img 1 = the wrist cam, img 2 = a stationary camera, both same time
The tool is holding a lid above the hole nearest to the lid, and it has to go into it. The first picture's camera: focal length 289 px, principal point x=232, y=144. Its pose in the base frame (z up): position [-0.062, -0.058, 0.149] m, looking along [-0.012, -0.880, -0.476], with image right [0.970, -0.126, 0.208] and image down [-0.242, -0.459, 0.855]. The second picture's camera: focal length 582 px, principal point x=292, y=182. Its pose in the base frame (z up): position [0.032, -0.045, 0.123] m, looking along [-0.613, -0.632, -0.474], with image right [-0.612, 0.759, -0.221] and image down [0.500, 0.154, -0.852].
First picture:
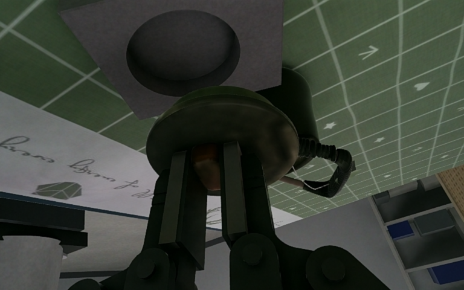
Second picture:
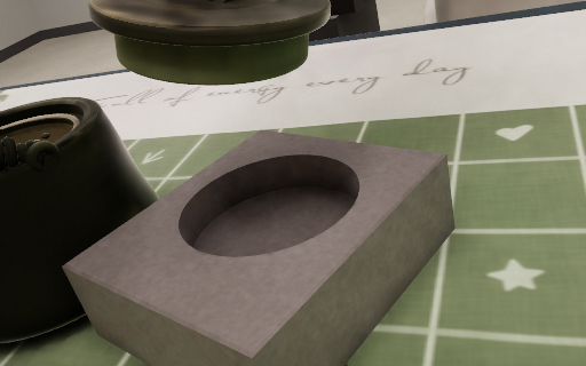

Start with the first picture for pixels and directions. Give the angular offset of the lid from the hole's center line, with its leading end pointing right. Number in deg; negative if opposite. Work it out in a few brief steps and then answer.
Leading end at x=222, y=131
10 mm back along its center line: x=223, y=149
If it were straight, that would be at x=227, y=152
The difference has a component of 3.9 px left
At about 2.48 px/mm, that's 3.9 / 2.48 = 1.6 mm
Its back end leans asin(1.6 / 10) = 9° that way, so its leading end points right
So: 9
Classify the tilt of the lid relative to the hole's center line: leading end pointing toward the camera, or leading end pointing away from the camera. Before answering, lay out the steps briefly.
Leading end at x=222, y=131
10 mm back along its center line: x=223, y=149
If it were straight, that would be at x=227, y=152
The difference has a component of 2.3 px toward the camera
At about 1.15 px/mm, that's 2.3 / 1.15 = 2.0 mm
Its back end leans asin(2.0 / 10) = 12° that way, so its leading end points away from the camera
So: Away
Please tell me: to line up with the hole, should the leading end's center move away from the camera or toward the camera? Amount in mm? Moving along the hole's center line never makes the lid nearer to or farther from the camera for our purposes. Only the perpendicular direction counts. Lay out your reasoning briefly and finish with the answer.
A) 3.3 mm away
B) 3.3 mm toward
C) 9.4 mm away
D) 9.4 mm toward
The first picture: leading end at x=222, y=131, hole at x=185, y=60
The second picture: leading end at x=214, y=52, hole at x=268, y=199
Let g be the gap along the axis, d the offset away from the first picture's camera, and s the offset to the right in the first picture
s ≈ 10.3 mm
In the first picture it looks 30.7 mm out along the axis: 0.69 g + 0.72 d - 0.03 s = 30.7
In the second picture it looks -2.8 mm across the axis (right is positive): -0.59 d - 0.81 s = -2.8
Solving: g = 54.7 mm, d = -9.4 mm
So: C
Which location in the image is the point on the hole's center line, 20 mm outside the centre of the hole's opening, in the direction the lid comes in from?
x=190, y=88
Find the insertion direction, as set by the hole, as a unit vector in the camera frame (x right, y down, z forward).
[-0.21, -0.85, 0.48]
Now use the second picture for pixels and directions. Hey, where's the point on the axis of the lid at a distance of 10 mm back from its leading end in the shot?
x=212, y=13
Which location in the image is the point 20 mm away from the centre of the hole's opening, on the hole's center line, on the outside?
x=252, y=145
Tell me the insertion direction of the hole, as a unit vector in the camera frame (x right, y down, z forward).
[0.22, 0.85, 0.47]
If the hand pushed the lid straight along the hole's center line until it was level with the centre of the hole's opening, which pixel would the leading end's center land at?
x=265, y=223
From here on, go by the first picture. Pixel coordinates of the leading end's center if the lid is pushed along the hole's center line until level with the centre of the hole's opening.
x=202, y=42
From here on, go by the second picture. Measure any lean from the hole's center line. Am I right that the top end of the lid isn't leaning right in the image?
No
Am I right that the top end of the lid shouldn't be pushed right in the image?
Yes
